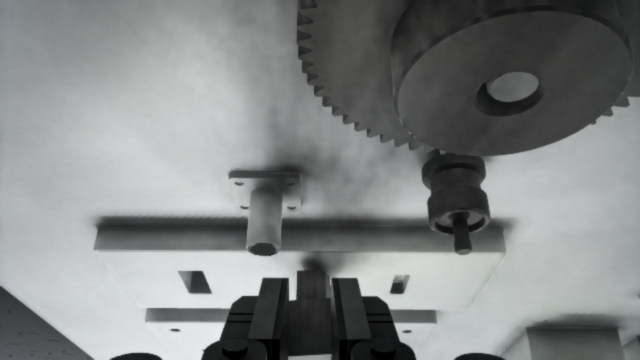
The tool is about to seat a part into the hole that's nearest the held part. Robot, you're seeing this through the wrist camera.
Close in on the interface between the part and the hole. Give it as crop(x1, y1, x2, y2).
crop(250, 170, 440, 360)
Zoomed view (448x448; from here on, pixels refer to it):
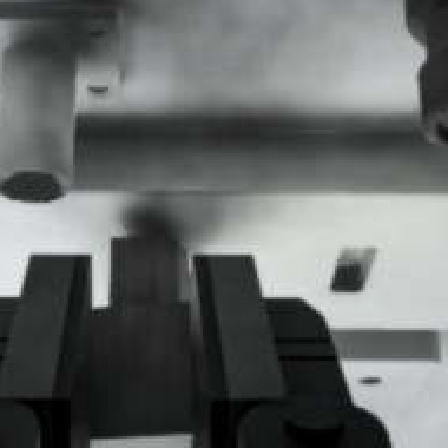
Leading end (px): (155, 265)
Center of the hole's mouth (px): (151, 267)
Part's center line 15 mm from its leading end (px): (154, 378)
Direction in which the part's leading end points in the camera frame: [0.00, -0.81, 0.59]
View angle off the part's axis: 64°
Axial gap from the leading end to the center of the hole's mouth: 3.1 mm
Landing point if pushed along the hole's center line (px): (155, 242)

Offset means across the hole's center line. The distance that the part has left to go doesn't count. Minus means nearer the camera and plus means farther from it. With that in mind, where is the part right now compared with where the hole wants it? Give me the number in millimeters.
-8.8 mm

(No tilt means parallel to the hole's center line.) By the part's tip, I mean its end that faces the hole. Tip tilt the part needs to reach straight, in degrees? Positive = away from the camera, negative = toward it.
-5°
